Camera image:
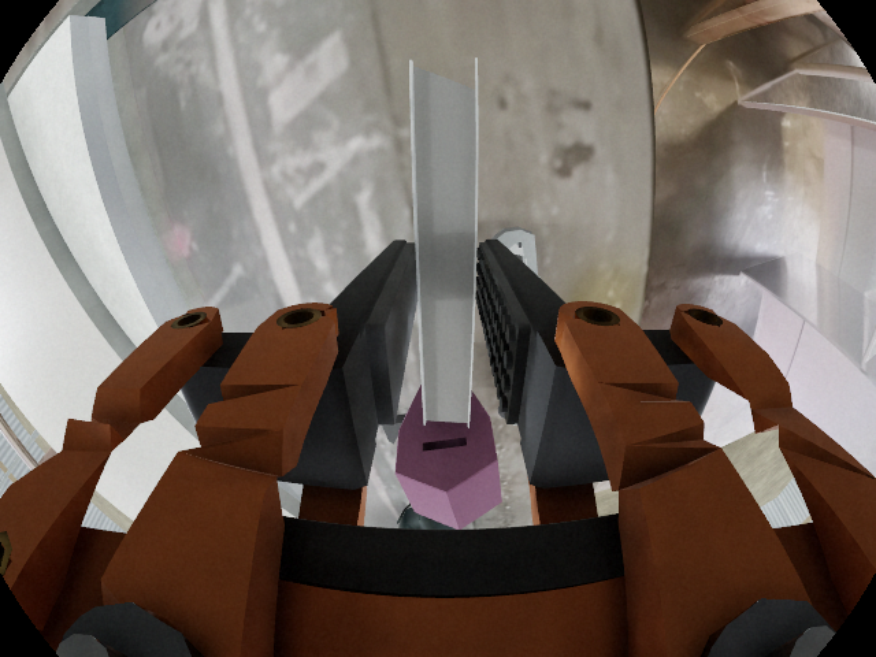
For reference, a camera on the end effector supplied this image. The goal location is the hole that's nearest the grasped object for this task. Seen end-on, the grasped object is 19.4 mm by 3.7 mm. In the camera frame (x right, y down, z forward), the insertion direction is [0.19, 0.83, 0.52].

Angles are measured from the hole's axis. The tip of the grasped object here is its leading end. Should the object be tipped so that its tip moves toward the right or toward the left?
Its tip should move toward the right.

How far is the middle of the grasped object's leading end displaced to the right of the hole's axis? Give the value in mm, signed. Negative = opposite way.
3.4

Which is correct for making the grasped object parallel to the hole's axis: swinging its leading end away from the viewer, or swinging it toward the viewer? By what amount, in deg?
Away, 1 degree

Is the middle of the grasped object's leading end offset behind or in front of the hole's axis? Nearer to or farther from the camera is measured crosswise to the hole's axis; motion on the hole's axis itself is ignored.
In front

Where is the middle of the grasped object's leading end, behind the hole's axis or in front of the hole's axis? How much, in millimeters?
In front, 2.5 mm

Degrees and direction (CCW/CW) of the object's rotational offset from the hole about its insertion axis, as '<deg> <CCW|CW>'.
7 CW

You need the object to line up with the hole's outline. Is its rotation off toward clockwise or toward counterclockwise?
It's off toward clockwise.
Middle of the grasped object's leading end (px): (446, 423)
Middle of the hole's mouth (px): (444, 444)
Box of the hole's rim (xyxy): [422, 437, 466, 451]
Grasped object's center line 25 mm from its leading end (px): (446, 377)
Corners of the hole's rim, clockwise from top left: (422, 442), (466, 437), (466, 445), (422, 451)
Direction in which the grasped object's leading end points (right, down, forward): [0.02, 0.87, 0.49]
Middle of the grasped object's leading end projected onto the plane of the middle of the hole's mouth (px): (452, 446)
